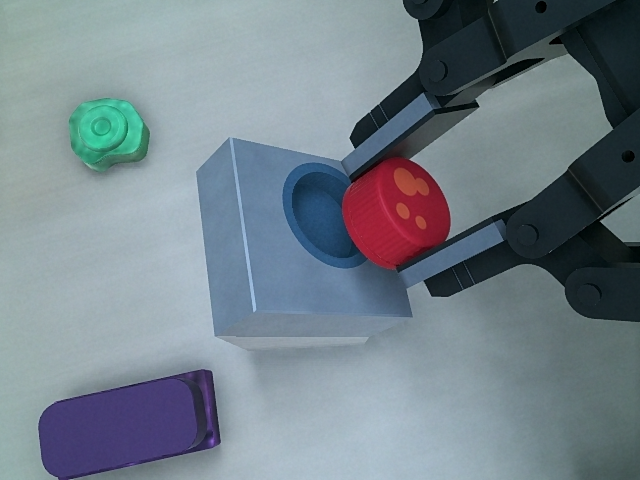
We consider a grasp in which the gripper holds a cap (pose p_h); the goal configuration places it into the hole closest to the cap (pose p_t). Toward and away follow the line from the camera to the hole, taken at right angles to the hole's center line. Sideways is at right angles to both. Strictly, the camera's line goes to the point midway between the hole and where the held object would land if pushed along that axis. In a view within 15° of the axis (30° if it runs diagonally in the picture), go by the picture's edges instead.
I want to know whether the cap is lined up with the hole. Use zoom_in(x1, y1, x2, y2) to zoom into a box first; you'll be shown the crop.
zoom_in(150, 90, 480, 420)
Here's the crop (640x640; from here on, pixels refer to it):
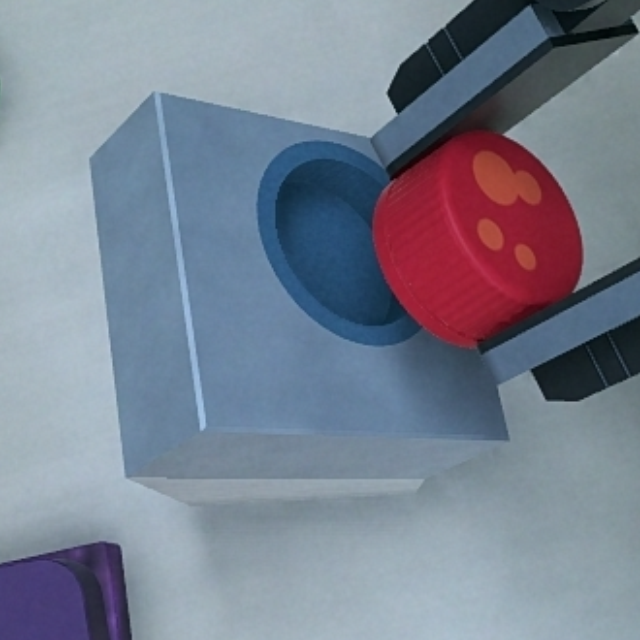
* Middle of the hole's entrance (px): (351, 240)
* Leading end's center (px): (447, 259)
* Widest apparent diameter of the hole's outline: 184 px
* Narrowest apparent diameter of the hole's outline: 126 px
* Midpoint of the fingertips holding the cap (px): (495, 232)
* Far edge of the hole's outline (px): (402, 208)
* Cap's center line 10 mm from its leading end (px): (491, 231)
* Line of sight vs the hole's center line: 47 degrees
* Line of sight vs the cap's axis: 51 degrees
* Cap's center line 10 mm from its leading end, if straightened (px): (491, 232)
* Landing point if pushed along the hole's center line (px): (341, 326)
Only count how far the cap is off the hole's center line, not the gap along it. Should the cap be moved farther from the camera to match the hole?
Yes
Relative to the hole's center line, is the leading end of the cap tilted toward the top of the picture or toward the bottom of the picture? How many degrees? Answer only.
0 degrees
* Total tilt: 1 degree
